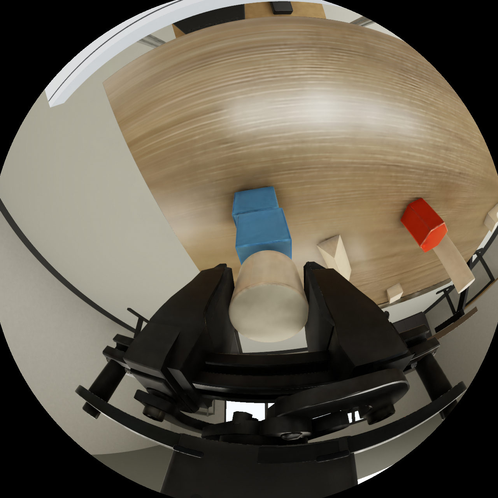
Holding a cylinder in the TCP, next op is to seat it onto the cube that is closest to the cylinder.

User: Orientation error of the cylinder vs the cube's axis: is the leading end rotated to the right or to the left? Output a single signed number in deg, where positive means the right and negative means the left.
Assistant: 2
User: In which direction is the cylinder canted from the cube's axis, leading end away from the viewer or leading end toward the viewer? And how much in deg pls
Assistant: Away, 27°
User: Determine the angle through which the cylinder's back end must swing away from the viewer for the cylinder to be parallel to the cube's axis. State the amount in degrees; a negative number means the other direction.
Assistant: 27
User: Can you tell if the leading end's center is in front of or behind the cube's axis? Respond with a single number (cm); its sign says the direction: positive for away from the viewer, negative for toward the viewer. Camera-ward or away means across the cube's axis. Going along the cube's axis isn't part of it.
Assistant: -0.26
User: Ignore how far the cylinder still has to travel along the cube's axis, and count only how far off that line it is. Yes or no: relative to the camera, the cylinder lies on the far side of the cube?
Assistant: No
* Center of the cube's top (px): (266, 260)
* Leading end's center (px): (268, 277)
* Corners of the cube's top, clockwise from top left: (234, 246), (292, 239), (292, 272), (245, 277)
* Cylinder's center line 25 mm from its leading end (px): (268, 310)
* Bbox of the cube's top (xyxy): [234, 239, 292, 277]
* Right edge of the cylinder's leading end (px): (298, 275)
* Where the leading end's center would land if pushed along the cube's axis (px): (266, 257)
